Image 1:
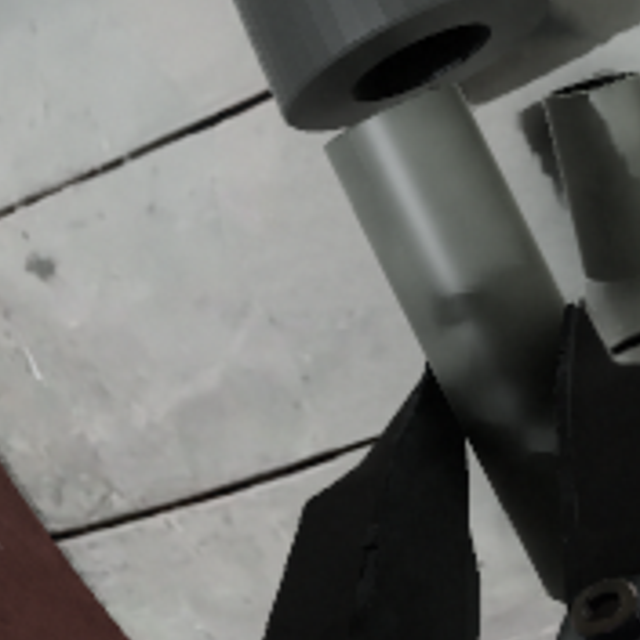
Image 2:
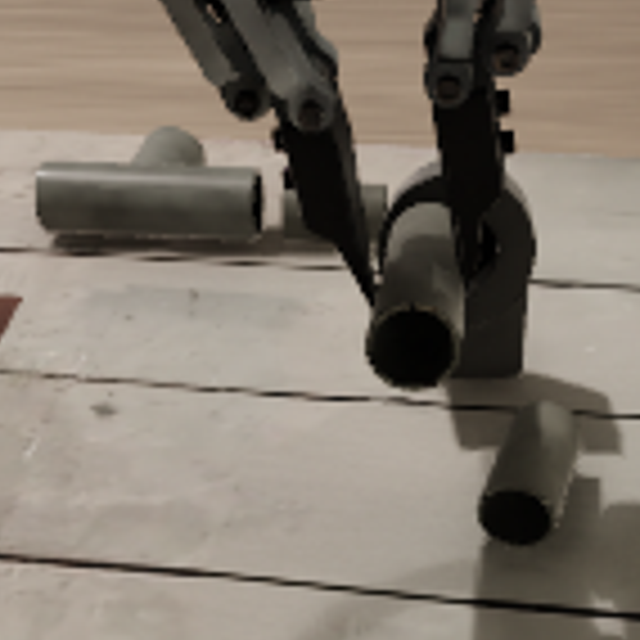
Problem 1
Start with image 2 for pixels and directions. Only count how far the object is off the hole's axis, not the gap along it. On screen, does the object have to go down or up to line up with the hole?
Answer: Down

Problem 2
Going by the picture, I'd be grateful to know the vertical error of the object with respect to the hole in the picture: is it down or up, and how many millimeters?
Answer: Up, 4 mm

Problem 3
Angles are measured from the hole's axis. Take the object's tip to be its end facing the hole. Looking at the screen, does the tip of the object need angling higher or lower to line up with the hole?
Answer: Lower

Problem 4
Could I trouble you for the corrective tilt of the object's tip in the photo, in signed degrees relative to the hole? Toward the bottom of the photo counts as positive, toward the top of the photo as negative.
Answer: +7°

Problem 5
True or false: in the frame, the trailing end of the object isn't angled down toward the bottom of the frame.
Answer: False

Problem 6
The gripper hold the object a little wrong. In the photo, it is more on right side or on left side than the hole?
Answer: Left side

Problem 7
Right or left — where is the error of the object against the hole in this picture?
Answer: Left
